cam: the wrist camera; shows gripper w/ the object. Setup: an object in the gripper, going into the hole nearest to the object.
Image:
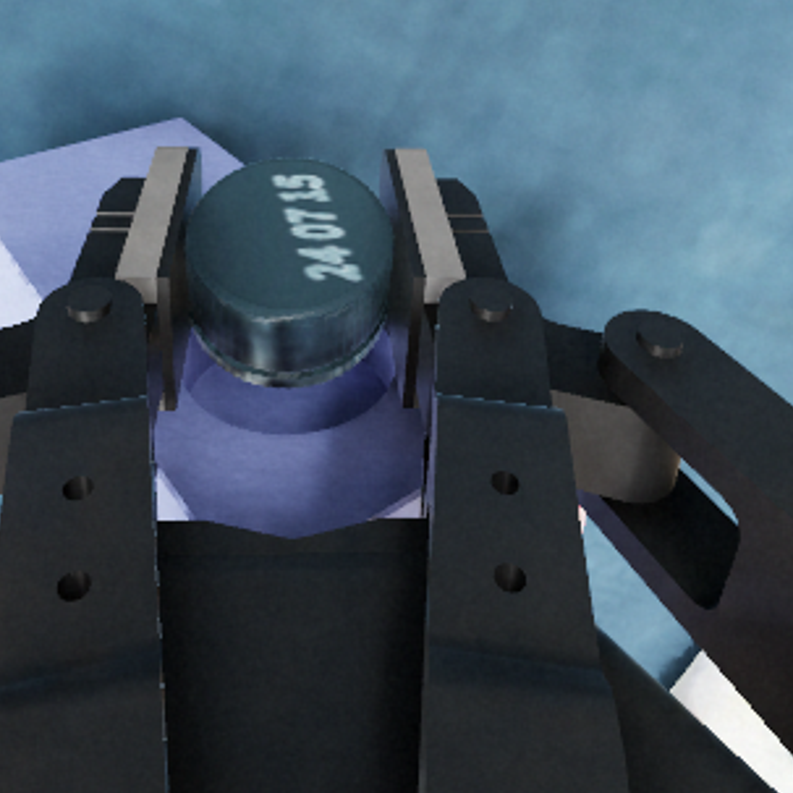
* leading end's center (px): (288, 297)
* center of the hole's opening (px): (289, 356)
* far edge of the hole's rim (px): (289, 291)
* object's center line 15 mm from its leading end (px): (291, 240)
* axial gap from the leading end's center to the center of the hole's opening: 0.0101 m
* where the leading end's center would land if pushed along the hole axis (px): (288, 349)
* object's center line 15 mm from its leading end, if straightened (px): (289, 215)
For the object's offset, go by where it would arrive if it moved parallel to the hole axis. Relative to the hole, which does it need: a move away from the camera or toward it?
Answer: toward
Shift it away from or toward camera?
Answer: Toward
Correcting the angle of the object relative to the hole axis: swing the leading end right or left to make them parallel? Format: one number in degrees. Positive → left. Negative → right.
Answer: -1
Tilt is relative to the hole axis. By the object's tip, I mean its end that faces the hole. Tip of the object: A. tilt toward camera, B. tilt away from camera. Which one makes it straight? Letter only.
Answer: A
